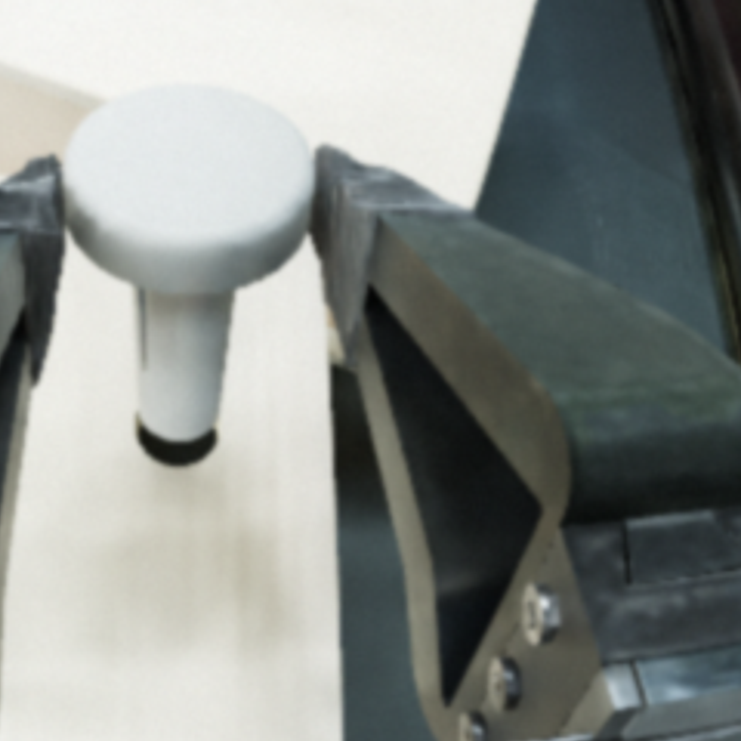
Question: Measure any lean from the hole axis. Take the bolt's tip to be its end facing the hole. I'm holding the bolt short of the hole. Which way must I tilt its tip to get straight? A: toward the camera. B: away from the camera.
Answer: B
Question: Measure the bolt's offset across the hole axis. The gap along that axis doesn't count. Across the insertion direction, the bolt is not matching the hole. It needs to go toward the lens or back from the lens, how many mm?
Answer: Back from the lens, 4.0 mm.
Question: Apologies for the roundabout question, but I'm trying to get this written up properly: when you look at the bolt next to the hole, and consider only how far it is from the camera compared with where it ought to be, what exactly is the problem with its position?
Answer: It's too close to the camera
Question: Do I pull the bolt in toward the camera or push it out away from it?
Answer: Push it out away from the camera, 4.0 mm.
